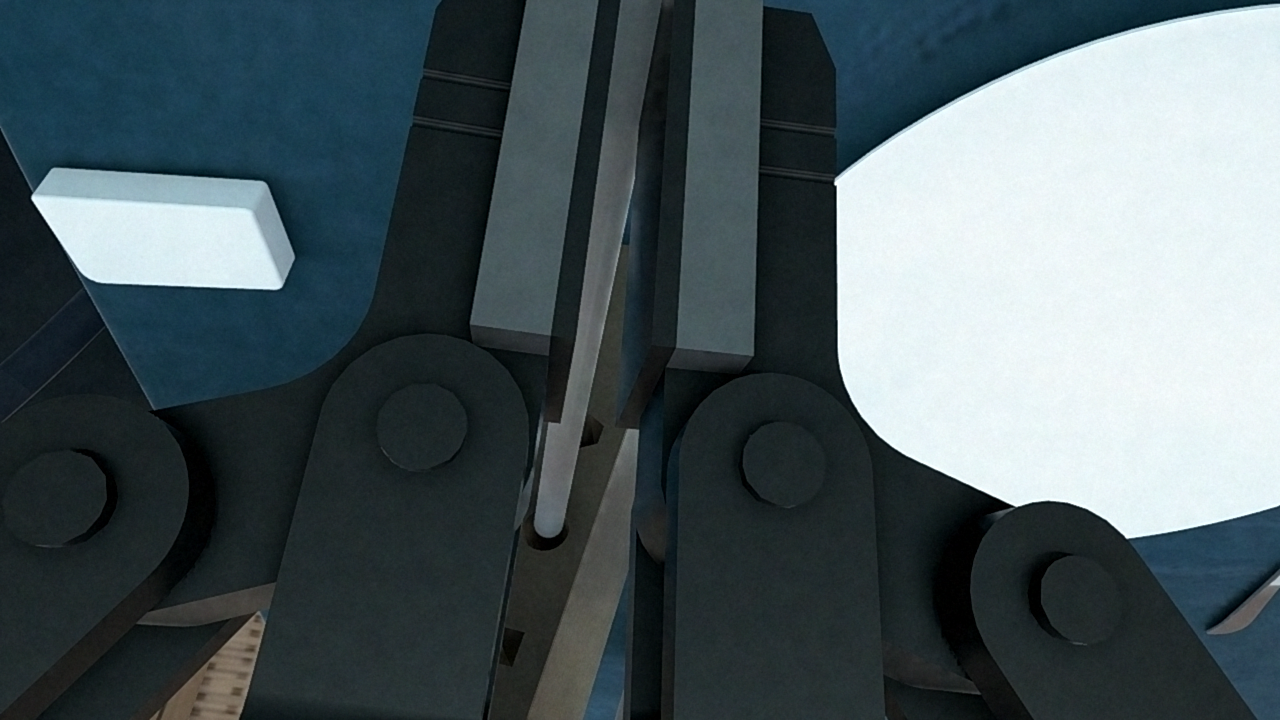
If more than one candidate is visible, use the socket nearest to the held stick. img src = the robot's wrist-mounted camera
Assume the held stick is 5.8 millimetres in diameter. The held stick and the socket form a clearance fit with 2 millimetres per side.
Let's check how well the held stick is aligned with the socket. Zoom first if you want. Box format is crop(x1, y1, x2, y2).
crop(430, 440, 600, 610)
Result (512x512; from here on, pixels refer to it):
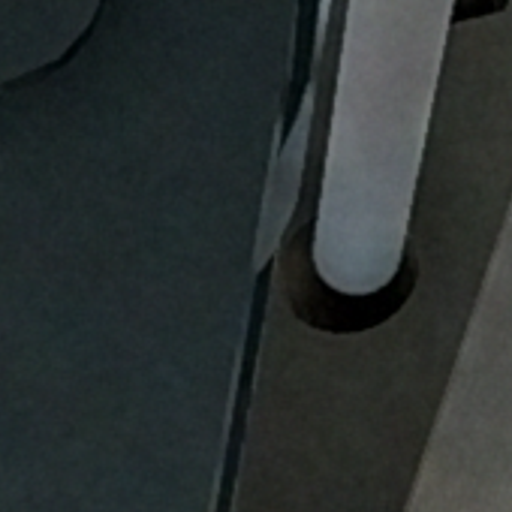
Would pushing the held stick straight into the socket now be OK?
Not yet. Swing the held stick's back end 9° left and 9° to the far side, pivoting on its leading end. Then guide it straight in.
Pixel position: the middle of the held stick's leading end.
(356, 257)
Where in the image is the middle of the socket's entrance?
(348, 268)
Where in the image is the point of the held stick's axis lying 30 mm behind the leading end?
(389, 67)
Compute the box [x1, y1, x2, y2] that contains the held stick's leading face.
[313, 217, 398, 297]
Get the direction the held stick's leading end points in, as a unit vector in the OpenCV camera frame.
[-0.15, 0.53, 0.83]
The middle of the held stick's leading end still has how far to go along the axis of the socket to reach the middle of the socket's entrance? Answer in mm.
2 mm
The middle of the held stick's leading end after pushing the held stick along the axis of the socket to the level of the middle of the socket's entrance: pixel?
(360, 273)
